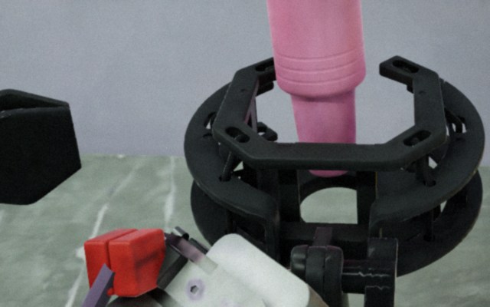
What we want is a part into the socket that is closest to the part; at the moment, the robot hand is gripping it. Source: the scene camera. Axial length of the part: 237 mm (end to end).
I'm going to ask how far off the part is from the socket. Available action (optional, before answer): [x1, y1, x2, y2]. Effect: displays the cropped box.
[190, 0, 460, 270]
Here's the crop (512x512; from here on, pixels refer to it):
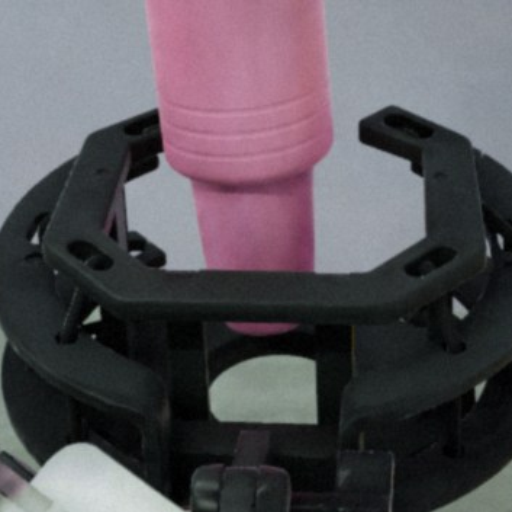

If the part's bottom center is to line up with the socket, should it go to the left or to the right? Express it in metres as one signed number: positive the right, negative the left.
+0.0015

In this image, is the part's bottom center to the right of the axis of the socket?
No

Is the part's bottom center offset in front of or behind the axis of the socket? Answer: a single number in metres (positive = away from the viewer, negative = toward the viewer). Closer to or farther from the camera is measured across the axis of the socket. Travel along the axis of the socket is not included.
+0.0049

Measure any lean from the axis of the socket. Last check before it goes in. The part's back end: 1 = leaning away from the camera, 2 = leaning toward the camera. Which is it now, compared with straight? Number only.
1

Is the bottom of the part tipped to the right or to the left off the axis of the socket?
Right

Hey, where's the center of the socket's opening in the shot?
(275, 380)

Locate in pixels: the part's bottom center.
(266, 318)

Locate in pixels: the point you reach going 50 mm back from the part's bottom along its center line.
(242, 77)

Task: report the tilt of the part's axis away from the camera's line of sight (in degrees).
63°

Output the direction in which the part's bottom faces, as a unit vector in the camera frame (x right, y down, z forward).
[0.12, 0.90, 0.43]

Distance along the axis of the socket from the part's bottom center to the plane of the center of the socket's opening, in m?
0.0112 m

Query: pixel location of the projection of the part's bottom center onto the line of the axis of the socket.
(274, 333)

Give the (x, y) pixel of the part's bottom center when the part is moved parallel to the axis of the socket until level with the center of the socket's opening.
(267, 365)

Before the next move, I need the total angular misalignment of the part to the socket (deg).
10°
